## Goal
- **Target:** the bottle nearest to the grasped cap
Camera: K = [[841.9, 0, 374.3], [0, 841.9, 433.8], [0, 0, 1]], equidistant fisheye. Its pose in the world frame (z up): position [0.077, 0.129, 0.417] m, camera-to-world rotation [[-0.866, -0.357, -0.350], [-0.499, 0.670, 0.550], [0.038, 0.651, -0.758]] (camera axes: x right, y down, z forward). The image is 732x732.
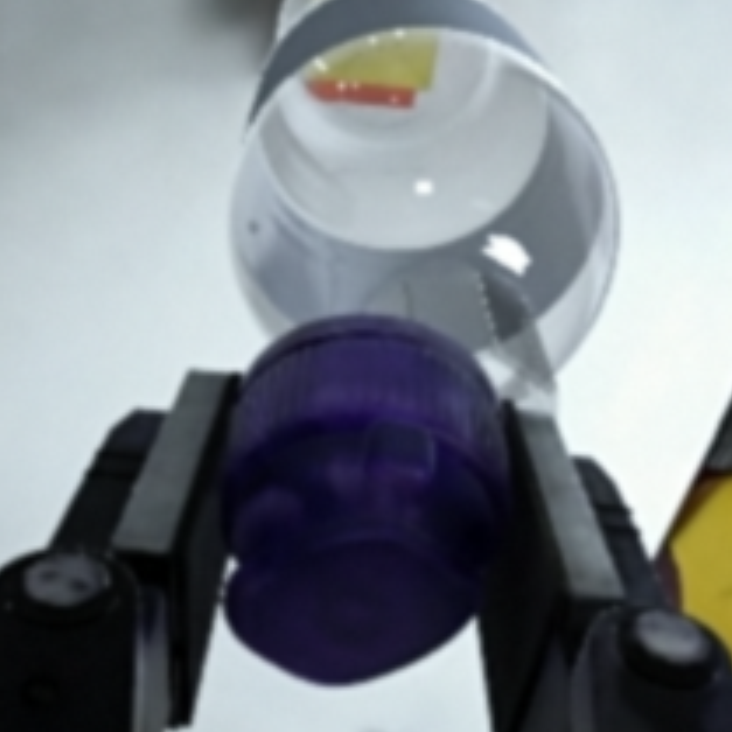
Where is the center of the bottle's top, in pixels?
[462, 433]

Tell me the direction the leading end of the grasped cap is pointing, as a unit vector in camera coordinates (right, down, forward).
[0.03, -0.64, 0.77]

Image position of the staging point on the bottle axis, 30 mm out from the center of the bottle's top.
[494, 622]

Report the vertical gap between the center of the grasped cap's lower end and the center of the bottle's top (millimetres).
5.4 mm

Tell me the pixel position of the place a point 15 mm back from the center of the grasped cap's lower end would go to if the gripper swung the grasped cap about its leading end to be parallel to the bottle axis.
[371, 520]

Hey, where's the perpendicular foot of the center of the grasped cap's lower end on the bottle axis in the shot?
[467, 461]

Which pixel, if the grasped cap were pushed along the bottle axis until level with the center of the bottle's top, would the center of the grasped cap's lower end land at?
[365, 399]

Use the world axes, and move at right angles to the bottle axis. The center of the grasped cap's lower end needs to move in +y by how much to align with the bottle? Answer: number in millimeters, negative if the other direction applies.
-1.1

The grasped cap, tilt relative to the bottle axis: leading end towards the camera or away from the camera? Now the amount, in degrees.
away, 1°

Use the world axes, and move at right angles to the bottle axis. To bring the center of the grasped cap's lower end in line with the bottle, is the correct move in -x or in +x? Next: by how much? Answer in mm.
-x, 13.6 mm

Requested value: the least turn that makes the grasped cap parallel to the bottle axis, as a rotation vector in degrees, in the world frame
[1, -4, 0]

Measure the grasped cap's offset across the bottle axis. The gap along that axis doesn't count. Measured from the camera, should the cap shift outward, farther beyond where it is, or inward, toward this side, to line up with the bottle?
Outward

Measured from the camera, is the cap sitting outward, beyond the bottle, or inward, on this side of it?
Inward

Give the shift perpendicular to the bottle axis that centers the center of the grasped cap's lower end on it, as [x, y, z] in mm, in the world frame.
[-13.6, -1.1, 0.0]

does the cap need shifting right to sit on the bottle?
yes

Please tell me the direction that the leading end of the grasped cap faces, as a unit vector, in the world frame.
[-0.06, -0.02, -1.00]

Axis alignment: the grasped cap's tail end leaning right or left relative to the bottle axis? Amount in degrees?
left, 4°

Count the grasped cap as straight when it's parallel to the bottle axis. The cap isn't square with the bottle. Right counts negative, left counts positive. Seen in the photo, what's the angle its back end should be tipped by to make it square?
-4°

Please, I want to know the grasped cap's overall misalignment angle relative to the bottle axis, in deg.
4°
